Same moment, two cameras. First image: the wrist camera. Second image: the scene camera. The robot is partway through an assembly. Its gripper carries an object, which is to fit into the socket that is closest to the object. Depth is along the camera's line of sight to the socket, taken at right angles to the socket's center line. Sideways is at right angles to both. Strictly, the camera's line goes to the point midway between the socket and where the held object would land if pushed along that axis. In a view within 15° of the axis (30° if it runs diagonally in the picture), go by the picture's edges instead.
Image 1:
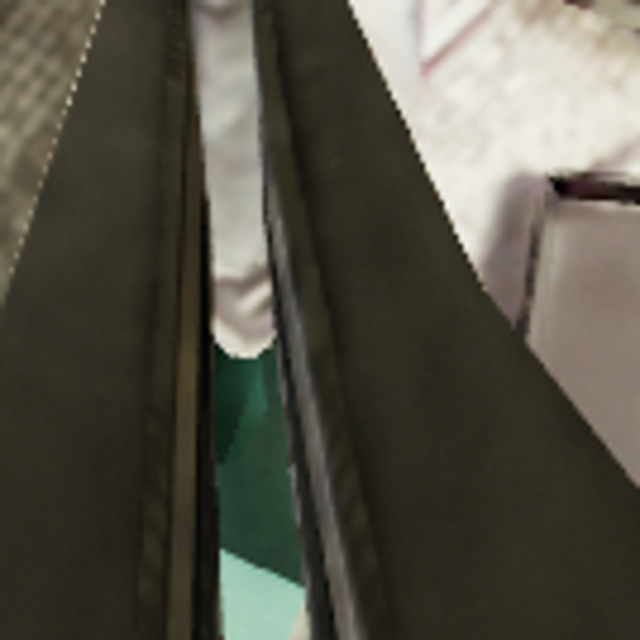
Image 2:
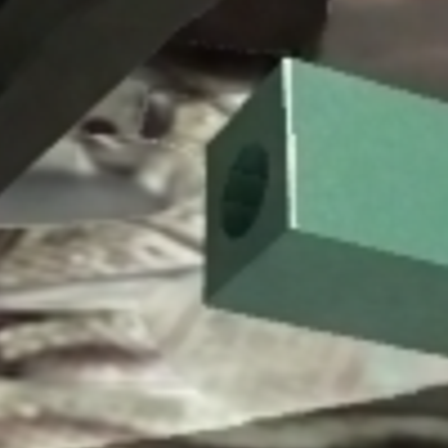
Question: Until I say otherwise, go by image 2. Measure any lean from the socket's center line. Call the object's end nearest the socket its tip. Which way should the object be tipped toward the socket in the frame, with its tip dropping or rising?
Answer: dropping
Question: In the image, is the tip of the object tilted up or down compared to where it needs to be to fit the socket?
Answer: up
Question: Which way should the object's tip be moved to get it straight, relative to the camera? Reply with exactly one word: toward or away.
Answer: toward
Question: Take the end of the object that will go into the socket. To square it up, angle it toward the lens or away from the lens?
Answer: Toward the lens
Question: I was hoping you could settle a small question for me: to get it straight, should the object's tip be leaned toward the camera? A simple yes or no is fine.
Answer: Yes
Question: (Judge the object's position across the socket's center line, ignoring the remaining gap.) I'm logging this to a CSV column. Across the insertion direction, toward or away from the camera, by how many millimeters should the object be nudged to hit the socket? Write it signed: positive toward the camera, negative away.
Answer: 3.7
